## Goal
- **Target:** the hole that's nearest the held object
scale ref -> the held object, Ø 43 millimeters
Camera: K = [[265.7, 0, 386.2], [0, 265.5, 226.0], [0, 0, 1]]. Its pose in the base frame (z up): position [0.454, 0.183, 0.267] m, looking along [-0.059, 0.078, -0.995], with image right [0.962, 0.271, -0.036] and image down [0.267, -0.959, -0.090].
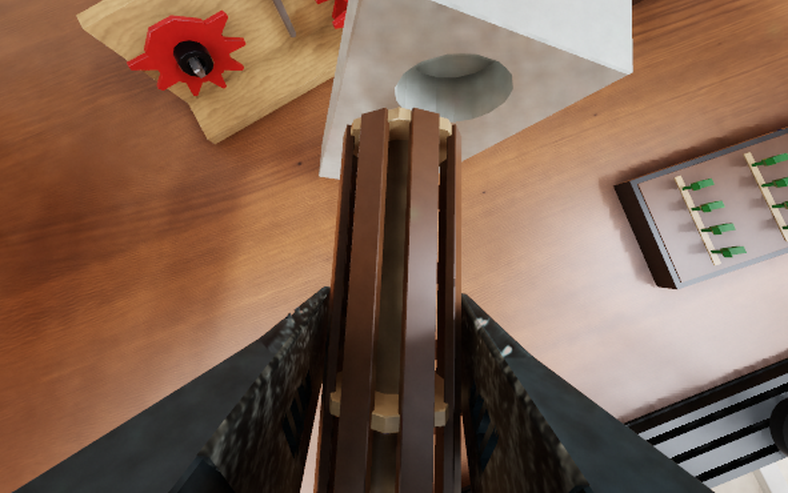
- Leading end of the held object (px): [401, 141]
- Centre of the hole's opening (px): [451, 95]
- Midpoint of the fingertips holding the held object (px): [394, 302]
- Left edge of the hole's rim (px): [394, 95]
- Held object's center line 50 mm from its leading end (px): [395, 275]
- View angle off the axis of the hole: 58°
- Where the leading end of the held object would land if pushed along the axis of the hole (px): [405, 87]
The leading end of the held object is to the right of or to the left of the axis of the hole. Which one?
Left
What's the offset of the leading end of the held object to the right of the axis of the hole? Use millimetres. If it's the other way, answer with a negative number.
-17.9
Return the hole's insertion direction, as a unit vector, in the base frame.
[-0.20, 0.98, 0.00]
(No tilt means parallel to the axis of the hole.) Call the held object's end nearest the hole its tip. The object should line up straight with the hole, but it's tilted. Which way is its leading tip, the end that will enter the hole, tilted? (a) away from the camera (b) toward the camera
a
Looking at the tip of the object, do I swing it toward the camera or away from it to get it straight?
Toward
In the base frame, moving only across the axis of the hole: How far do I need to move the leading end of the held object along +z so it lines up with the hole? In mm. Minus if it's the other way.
-3.4
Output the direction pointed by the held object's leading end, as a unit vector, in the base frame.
[-0.22, 0.97, -0.08]
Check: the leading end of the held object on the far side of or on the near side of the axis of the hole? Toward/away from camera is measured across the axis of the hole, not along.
Near side
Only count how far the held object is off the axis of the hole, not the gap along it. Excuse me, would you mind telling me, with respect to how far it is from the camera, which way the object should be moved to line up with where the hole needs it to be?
Farther from the camera
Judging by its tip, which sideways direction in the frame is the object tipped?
Left
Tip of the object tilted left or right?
Left
